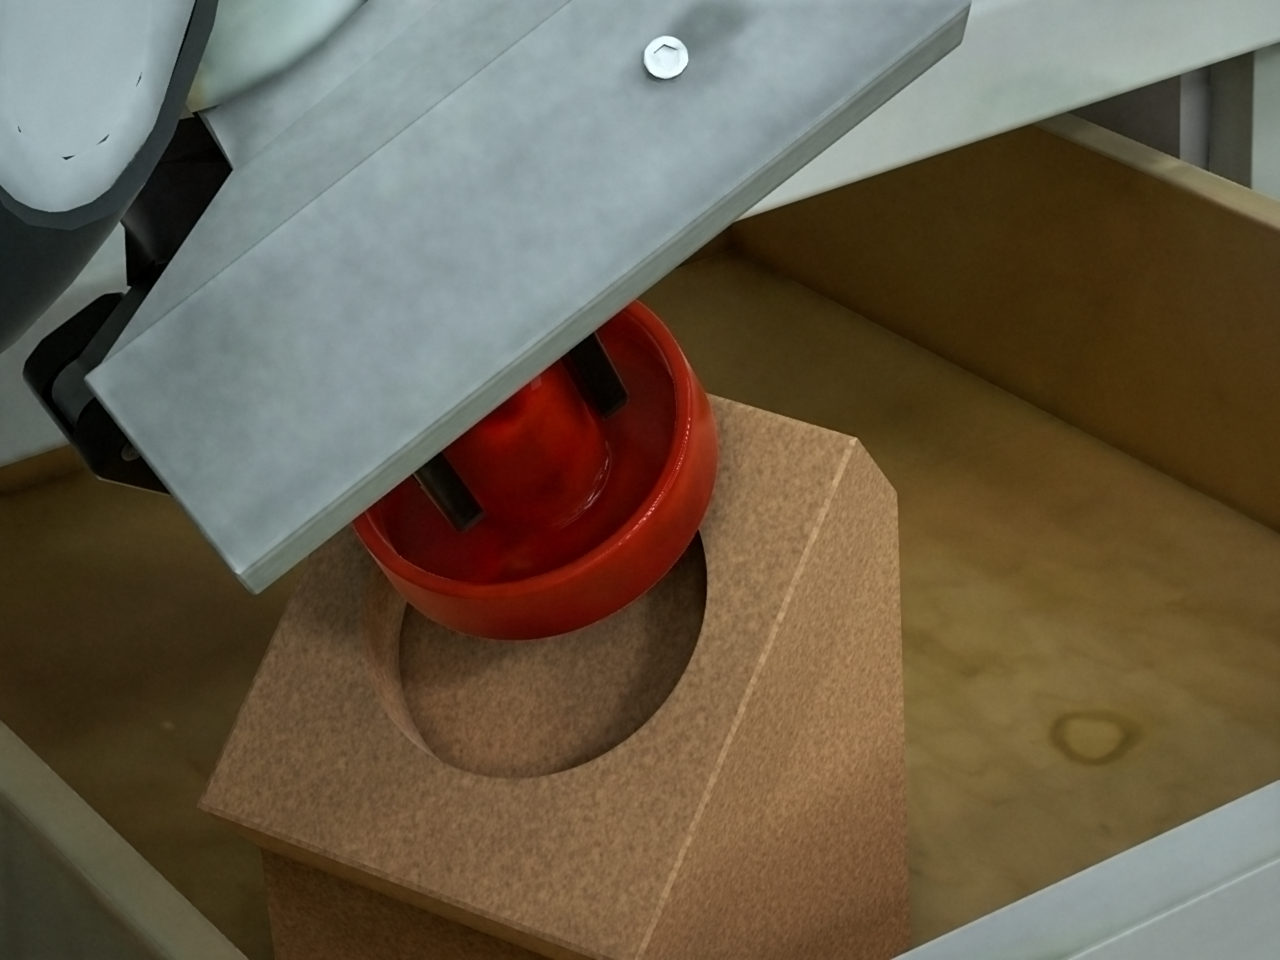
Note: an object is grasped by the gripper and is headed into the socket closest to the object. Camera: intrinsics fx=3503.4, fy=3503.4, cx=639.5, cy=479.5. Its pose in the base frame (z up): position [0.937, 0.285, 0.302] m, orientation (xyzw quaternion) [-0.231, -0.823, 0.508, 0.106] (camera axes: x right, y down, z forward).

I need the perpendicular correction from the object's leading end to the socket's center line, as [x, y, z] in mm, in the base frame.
[13.7, 9.2, -15.2]
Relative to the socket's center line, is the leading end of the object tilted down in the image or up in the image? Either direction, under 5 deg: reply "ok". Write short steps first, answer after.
Leading end at [543, 479]
20 mm back along its center line: [512, 431]
If it were straight, that would be at [509, 444]
The difference has a component of 13.1 px up in the image
At about 4.65 px/mm, that's 13.1 / 4.65 = 2.8 mm
Its back end leans asin(2.8 / 20) = 8° that way, so its leading end points down in the image
Answer: Down
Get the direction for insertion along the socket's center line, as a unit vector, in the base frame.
[-0.54, -0.41, -0.73]
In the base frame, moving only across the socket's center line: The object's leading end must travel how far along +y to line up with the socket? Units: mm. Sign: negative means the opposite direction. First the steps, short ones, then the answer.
Move right ≈ -6.9 mm, along [-0.74, 0.65, 0.18]
Move down in the image ≈ 21.3 mm, along [0.40, 0.64, -0.66]
y: -6.9 × 0.65 + 21.3 × 0.64 = 9.1 mm
Answer: +9.1
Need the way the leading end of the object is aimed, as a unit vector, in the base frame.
[-0.46, -0.34, -0.82]
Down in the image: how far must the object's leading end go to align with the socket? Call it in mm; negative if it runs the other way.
+21.3
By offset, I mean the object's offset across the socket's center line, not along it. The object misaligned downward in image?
No
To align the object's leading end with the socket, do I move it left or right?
Left
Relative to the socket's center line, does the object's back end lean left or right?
Right
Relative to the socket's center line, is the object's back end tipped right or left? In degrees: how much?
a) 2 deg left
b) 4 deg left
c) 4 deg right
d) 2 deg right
d
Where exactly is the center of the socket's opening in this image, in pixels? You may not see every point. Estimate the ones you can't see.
[531, 600]
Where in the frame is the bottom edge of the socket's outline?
[529, 777]
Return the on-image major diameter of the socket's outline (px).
368
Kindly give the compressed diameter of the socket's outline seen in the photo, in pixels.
323
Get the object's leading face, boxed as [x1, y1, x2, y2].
[371, 322, 720, 643]
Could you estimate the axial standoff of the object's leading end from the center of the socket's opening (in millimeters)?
12.6
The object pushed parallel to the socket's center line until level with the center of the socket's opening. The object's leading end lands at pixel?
[564, 500]
